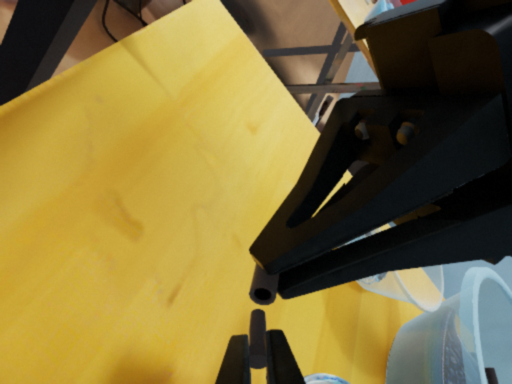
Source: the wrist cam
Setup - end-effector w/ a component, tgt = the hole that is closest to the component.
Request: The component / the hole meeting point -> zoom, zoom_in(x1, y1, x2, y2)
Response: zoom_in(180, 254, 310, 384)
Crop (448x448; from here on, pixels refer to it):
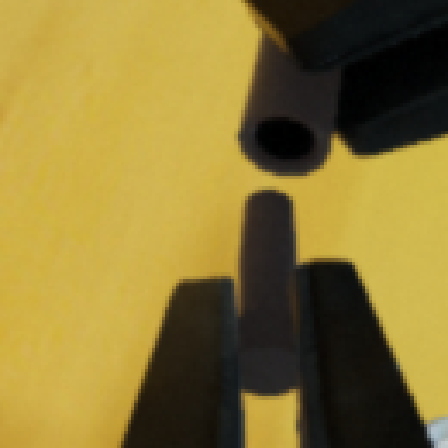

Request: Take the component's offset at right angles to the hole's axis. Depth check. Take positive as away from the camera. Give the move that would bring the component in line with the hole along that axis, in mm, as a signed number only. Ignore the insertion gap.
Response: -4.7

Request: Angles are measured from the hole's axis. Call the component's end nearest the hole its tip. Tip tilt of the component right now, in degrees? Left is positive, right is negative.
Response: +9°

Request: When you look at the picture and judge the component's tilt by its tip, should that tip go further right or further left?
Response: The tip should go further right.

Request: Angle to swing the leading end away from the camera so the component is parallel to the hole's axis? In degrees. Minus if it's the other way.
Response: 0

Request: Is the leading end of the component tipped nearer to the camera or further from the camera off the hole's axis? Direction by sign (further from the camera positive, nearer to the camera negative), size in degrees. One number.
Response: 0

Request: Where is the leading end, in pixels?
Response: (268, 206)

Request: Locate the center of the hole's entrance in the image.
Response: (284, 143)

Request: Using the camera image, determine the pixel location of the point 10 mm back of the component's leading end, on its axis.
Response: (267, 304)

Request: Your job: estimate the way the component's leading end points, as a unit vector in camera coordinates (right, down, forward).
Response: [0.01, -0.52, 0.86]

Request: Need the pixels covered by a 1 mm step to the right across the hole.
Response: 11.1

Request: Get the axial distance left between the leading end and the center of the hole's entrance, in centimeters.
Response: 0.33

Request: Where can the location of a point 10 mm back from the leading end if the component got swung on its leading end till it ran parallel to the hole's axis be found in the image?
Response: (248, 300)

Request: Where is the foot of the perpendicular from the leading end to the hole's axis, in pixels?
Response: (278, 171)

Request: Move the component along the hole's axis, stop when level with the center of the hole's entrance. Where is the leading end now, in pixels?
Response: (274, 178)
